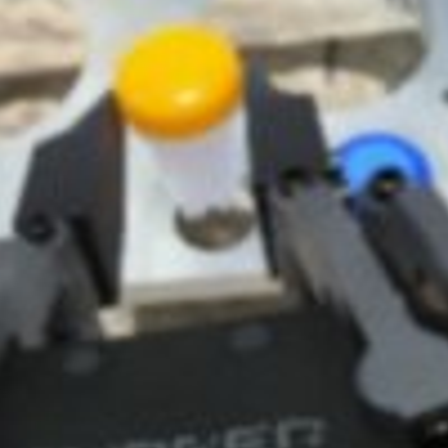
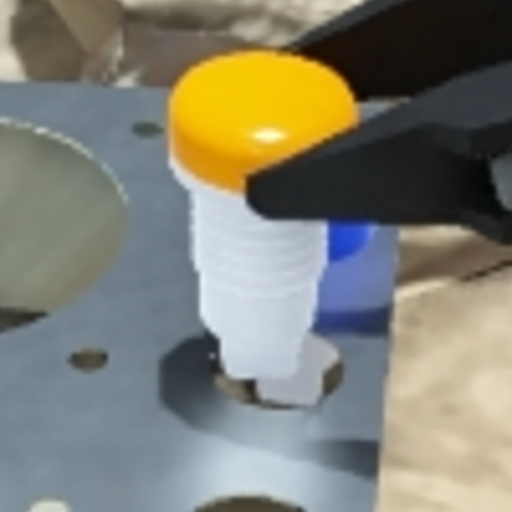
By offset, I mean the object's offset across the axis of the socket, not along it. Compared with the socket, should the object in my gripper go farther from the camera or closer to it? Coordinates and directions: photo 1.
It should go closer to the camera.

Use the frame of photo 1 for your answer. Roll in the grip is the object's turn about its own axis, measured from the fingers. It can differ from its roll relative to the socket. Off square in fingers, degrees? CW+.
-8°
